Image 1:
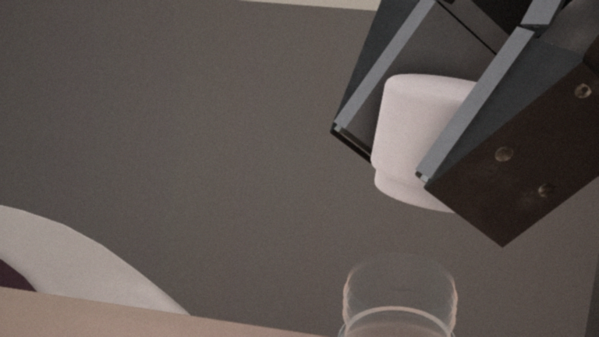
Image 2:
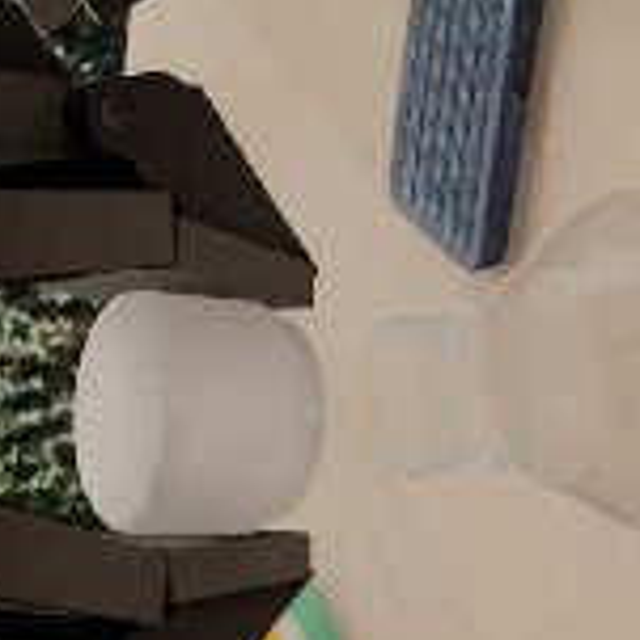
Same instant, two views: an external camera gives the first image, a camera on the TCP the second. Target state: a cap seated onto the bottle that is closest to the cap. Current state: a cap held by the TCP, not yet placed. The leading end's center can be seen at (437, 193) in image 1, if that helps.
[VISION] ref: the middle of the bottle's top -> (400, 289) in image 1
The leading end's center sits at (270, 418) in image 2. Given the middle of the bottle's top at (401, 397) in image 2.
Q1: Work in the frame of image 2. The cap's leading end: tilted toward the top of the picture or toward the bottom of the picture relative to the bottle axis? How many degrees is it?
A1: down, 9°
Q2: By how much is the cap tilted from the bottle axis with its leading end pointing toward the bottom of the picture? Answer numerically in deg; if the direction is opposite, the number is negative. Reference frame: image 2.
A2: 9
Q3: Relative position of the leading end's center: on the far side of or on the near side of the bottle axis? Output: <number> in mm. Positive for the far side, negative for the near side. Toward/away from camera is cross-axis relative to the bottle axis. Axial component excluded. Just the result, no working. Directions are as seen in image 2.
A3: -8.0
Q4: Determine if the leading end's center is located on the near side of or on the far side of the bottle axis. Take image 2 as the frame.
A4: near side
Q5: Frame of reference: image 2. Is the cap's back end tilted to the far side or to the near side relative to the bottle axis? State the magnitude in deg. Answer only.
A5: near side, 14°
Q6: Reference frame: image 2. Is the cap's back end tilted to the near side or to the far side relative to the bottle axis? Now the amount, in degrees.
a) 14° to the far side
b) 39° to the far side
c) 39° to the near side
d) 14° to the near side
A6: d
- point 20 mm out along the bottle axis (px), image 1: (405, 217)
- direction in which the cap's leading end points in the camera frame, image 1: [-0.15, 0.96, 0.25]
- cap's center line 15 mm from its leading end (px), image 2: (177, 413)
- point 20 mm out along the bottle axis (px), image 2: (282, 415)
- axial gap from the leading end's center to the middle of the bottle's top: 24.5 mm
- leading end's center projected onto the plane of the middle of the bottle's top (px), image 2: (423, 396)
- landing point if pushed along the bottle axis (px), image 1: (430, 281)
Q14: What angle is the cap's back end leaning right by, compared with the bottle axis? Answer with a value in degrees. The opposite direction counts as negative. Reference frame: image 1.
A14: 6
